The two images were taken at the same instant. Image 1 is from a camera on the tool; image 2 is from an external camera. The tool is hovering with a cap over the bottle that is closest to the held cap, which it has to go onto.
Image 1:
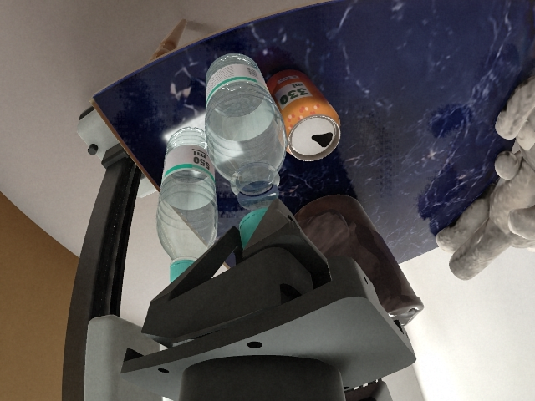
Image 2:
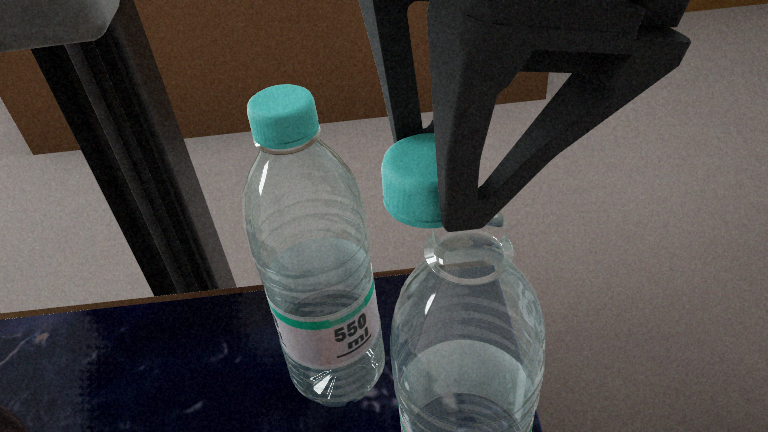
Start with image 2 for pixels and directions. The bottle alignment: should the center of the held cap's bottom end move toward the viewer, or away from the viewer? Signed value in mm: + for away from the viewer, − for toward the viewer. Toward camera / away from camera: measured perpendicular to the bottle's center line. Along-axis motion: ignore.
-0.5

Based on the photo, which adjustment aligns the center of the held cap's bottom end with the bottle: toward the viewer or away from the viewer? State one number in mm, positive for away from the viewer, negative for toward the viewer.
-0.5

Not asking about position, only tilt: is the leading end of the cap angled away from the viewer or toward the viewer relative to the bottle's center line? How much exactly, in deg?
0°
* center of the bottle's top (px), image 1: (255, 183)
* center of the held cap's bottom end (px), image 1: (264, 224)
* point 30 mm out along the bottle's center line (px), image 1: (263, 218)
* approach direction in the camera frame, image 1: [-0.18, -0.72, 0.67]
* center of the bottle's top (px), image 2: (468, 249)
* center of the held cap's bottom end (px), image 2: (429, 197)
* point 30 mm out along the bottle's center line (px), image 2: (469, 183)
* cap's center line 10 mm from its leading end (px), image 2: (429, 173)
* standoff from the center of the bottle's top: 24.2 mm
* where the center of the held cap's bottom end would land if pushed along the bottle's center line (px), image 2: (431, 248)
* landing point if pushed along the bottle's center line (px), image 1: (258, 196)

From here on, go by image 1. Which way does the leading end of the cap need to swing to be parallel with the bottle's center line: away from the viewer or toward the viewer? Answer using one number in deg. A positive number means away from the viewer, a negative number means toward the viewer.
-1

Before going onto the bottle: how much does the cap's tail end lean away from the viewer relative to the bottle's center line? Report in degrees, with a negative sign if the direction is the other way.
-1
